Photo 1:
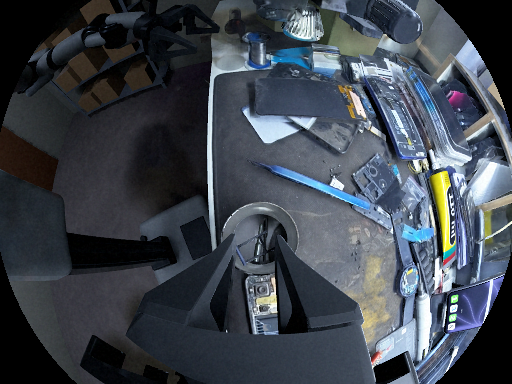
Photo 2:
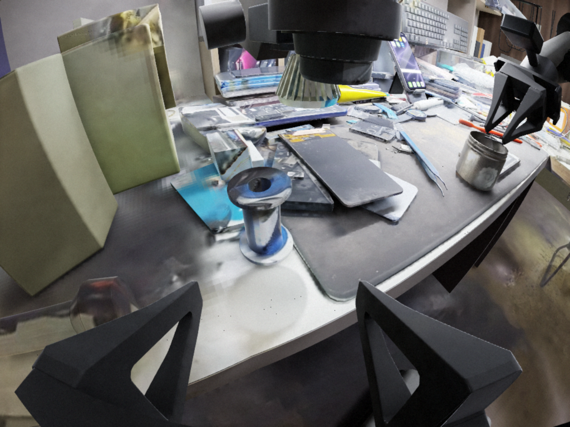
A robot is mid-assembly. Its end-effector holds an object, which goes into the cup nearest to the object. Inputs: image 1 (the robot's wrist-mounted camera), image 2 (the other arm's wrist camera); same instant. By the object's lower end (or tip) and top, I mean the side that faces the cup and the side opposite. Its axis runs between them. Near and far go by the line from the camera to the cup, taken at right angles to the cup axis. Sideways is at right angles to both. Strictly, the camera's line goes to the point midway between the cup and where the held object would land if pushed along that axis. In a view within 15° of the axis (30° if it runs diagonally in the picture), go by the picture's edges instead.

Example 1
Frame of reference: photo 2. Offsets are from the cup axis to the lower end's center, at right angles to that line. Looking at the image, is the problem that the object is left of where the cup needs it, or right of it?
It's right of it.
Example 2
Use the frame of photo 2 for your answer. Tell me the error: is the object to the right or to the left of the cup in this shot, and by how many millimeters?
To the right, 5.2 millimeters
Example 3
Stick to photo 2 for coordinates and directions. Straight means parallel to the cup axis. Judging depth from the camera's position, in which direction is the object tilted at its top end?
Toward the camera's position
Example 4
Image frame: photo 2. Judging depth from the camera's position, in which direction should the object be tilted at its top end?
Away from the camera's position
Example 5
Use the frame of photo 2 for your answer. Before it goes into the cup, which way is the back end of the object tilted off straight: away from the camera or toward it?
The back end is tilted 12° toward the camera.
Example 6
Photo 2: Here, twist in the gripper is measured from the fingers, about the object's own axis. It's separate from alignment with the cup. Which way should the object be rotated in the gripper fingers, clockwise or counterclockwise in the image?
Clockwise
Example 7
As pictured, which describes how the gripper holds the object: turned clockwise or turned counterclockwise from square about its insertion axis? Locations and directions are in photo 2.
It's held turned counterclockwise from square.
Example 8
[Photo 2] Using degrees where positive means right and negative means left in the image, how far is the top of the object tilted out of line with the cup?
-5°
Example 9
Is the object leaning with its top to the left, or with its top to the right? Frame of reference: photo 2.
Top to the left
